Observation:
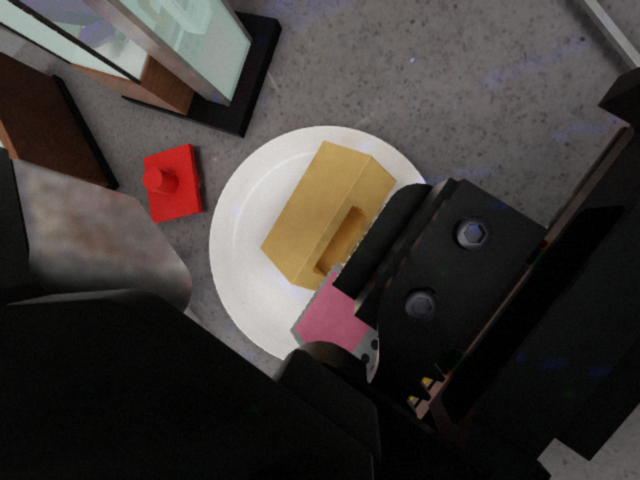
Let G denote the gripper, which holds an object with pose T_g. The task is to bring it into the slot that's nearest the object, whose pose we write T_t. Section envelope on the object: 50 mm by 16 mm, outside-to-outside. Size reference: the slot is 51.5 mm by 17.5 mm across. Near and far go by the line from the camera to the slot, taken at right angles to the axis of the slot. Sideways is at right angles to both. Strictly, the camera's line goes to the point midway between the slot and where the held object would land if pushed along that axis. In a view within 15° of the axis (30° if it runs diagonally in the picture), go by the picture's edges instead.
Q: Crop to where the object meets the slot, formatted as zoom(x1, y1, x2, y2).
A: zoom(180, 170, 420, 410)
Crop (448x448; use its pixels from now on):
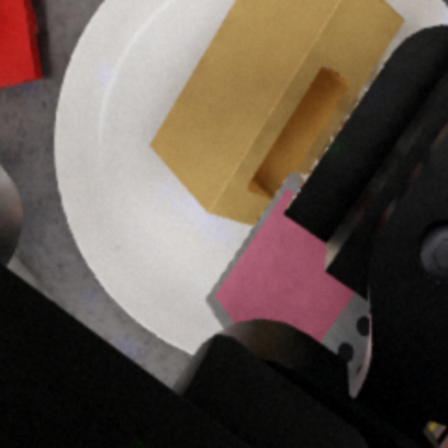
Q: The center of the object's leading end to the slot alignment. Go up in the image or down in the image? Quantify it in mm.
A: 34.4 mm up
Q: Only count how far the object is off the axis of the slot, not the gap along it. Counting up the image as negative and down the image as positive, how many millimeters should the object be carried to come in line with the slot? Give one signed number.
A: -34.4 mm
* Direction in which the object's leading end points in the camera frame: [-0.53, -0.45, 0.72]
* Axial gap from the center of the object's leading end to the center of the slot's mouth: 21.9 mm
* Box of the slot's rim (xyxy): [244, 63, 352, 201]
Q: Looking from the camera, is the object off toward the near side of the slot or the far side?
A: Near side
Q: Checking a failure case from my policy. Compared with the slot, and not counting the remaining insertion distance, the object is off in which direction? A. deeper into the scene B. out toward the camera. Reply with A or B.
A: B
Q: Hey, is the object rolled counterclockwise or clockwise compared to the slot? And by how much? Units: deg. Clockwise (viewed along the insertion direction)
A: 1° clockwise
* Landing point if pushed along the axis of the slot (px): [226, 202]
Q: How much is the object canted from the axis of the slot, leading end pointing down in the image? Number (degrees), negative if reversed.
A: -1
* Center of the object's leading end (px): [260, 239]
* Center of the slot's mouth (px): [299, 135]
